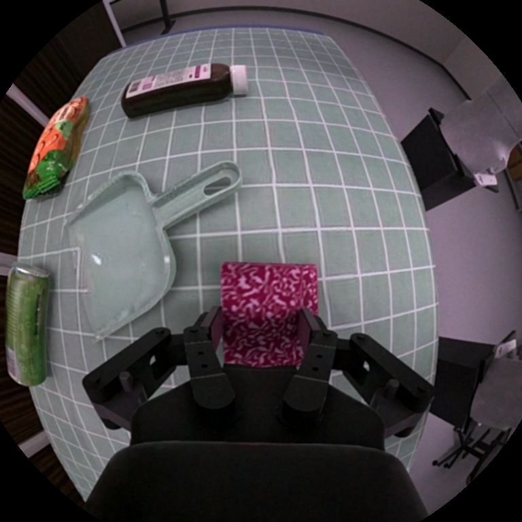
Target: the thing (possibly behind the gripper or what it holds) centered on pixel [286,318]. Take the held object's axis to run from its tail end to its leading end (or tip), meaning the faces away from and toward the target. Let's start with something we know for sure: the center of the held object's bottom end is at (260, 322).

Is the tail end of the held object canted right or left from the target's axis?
Left
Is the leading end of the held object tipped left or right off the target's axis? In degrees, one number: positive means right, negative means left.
4
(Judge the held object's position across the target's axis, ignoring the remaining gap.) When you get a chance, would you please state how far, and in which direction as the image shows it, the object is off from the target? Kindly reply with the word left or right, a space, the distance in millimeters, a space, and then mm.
left 22.3 mm
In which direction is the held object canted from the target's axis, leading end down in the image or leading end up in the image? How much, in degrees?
16° up
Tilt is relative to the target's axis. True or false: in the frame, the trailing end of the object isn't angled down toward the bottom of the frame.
False
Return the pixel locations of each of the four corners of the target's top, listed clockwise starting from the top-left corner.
(251, 265), (317, 265), (317, 365), (252, 369)
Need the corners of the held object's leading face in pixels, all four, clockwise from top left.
(221, 261), (303, 263), (293, 369), (224, 367)
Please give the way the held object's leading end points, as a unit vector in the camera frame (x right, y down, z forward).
[0.01, -0.14, 0.99]
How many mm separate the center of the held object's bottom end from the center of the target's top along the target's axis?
Hard to tell from nearly end-on: roughly 9 to 28 mm. A side view would help.
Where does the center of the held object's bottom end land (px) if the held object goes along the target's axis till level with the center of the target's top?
(259, 318)
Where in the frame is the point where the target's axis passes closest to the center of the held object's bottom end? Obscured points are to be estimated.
(290, 321)
